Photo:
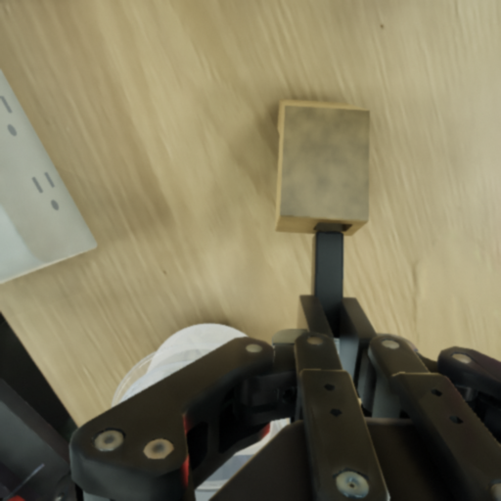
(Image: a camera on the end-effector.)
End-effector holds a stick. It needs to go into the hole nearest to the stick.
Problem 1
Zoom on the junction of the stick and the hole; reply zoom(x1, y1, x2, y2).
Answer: zoom(250, 200, 380, 330)
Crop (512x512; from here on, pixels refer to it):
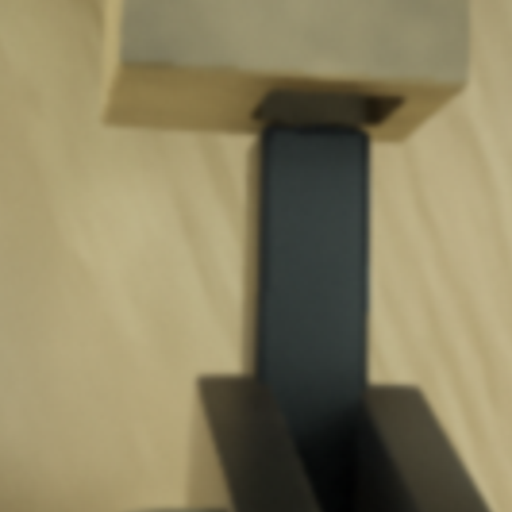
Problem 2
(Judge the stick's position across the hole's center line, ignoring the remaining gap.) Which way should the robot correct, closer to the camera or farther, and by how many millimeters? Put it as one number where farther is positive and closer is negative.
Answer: -7.5 mm
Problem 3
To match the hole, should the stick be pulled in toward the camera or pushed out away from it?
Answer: Pulled in
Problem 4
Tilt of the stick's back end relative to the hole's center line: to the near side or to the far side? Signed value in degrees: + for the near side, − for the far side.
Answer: 0
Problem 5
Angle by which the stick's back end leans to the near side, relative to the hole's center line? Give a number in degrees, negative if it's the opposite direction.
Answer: 0
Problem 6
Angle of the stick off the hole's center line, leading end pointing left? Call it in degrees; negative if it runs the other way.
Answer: 0
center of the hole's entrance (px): (325, 108)
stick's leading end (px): (307, 135)
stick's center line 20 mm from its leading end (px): (304, 326)
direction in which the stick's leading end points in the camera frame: [0.05, -0.98, 0.18]
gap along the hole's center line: 1.1 mm
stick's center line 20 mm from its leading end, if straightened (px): (303, 326)
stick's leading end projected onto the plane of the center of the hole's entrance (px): (308, 125)
